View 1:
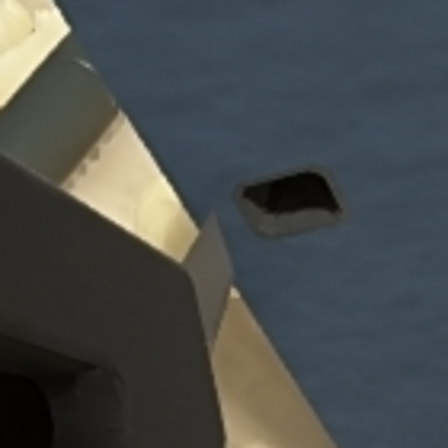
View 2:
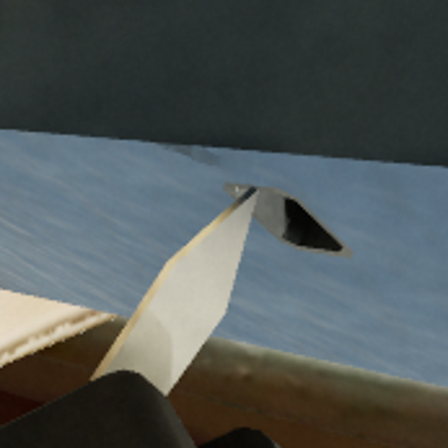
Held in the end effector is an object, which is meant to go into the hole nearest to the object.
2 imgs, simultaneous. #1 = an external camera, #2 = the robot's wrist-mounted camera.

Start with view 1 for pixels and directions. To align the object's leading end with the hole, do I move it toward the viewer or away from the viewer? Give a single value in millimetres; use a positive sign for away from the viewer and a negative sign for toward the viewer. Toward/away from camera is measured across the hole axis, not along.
-2
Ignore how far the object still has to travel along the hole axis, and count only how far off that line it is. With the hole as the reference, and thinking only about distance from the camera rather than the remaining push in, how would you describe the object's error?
Further from the camera than the target
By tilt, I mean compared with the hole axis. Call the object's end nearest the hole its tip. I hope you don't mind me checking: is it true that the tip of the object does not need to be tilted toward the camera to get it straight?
Yes
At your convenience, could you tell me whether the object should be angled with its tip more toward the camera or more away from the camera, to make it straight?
Away
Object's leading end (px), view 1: [217, 209]
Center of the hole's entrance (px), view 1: [290, 204]
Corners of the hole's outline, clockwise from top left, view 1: [235, 189], [319, 167], [345, 218], [263, 237]
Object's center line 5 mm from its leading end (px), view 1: [205, 252]
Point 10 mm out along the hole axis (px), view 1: [273, 284]
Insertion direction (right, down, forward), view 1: [0.22, -0.69, 0.69]
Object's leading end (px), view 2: [255, 188]
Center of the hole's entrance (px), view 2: [288, 220]
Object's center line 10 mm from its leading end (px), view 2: [177, 308]
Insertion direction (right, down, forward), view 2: [0.45, -0.84, 0.29]
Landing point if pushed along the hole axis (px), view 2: [261, 176]
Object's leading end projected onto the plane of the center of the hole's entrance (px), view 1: [219, 202]
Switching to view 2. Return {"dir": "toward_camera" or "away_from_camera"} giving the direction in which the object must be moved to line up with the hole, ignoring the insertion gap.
{"dir": "away_from_camera"}
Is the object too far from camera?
No
